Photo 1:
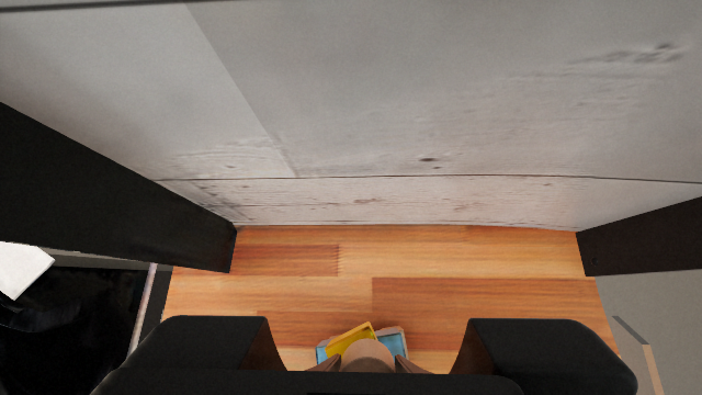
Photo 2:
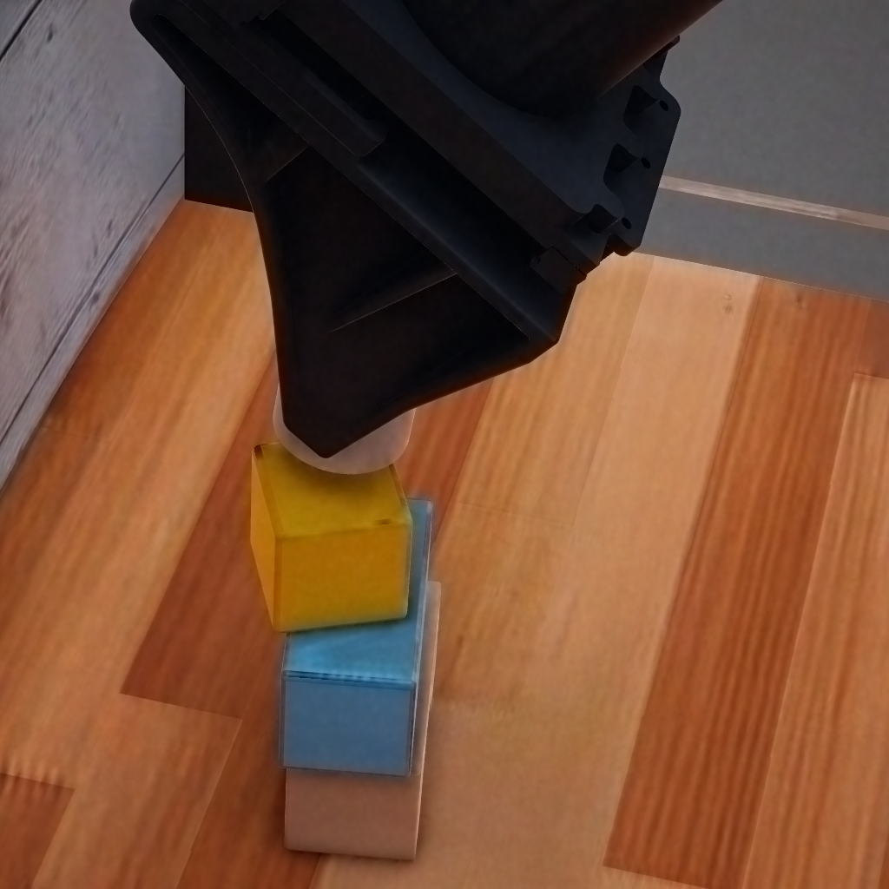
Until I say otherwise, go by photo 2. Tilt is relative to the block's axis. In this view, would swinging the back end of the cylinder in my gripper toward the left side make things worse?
No
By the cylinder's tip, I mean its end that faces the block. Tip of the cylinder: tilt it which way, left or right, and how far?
6° to the right
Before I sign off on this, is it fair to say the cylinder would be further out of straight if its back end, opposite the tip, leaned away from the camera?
No
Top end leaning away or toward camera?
toward
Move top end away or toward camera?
away
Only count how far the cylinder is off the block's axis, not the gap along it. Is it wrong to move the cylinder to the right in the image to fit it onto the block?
Yes
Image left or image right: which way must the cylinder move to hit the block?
Image left
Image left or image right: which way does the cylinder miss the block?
Image right
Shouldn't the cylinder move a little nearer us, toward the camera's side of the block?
Yes
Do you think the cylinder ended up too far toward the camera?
No
